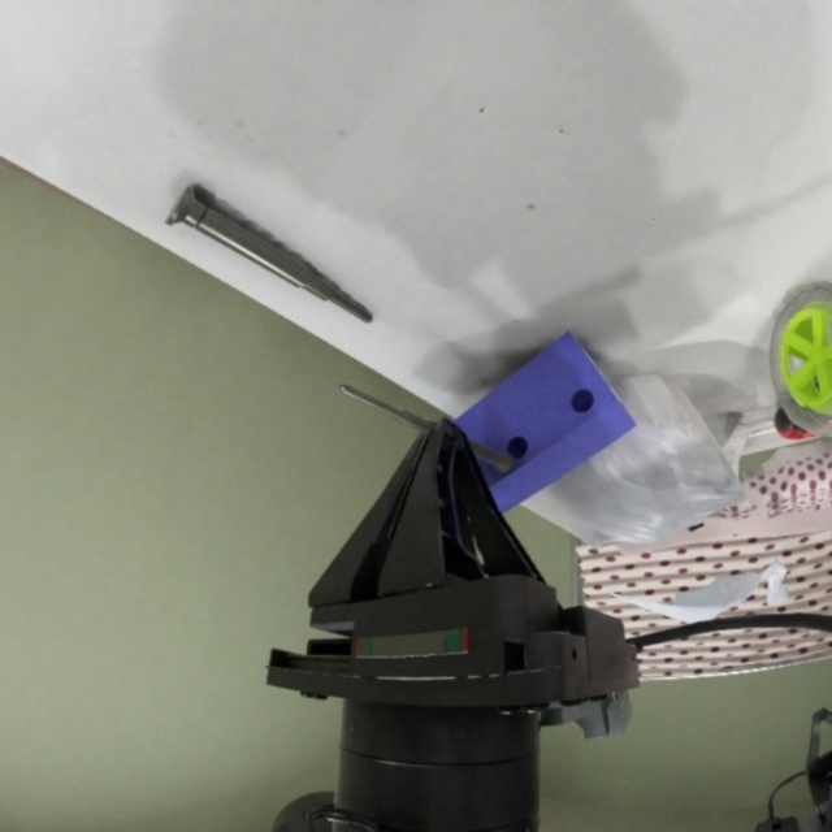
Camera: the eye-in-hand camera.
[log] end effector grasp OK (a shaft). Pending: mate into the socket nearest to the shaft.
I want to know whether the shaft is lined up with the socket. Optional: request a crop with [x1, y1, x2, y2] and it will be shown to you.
[460, 400, 590, 530]
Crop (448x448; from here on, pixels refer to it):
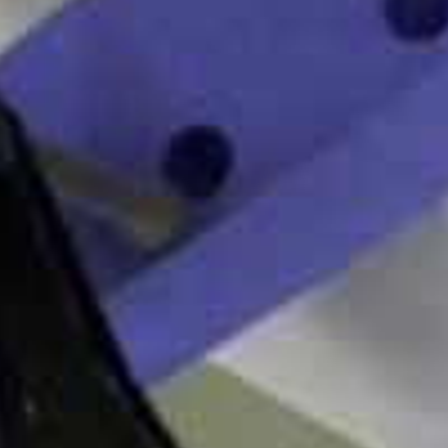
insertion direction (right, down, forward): [0.67, 0.30, 0.69]
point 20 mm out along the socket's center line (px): [123, 126]
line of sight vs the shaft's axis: 34°
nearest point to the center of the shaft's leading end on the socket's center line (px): [192, 161]
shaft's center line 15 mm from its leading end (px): [96, 188]
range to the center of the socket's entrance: 19.8 cm
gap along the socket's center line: 1.3 mm
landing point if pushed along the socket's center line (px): [158, 216]
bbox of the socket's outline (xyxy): [161, 123, 232, 202]
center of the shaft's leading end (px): [154, 215]

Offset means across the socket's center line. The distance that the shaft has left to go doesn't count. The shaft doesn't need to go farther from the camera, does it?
No, it doesn't.
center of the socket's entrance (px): [196, 163]
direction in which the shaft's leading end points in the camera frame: [0.67, 0.32, 0.67]

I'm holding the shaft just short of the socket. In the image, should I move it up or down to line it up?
up

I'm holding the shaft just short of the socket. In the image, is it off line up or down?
down
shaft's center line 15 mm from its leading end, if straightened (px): [98, 191]
